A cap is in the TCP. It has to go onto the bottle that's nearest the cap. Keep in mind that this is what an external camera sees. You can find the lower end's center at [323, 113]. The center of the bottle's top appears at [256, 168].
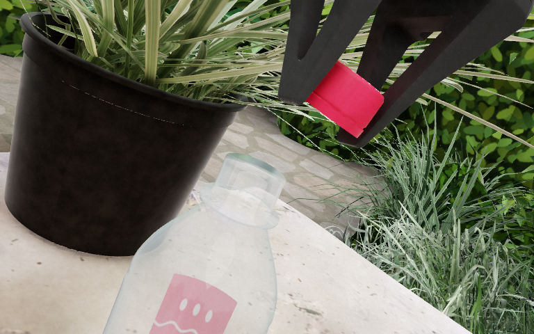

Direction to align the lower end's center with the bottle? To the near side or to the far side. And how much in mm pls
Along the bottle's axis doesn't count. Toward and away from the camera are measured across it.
Near side, 6.8 mm
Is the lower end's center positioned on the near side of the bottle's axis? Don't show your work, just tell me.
No
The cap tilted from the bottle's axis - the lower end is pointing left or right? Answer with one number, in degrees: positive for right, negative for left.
-12
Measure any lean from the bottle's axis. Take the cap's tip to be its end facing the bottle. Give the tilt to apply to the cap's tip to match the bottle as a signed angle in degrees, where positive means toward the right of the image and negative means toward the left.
+12°
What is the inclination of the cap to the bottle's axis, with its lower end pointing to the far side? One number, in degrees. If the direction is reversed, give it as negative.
-8
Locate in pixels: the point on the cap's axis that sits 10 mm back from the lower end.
[339, 91]
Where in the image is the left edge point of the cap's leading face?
[289, 88]
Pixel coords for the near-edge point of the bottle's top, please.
[250, 177]
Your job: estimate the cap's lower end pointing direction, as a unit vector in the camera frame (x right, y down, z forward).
[-0.58, 0.80, 0.16]
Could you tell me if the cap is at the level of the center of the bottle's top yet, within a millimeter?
No
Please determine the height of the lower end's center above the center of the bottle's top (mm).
28.7 mm
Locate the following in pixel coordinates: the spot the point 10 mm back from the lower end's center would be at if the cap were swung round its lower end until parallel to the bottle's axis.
[334, 88]
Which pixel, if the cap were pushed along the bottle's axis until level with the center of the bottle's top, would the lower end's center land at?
[292, 179]
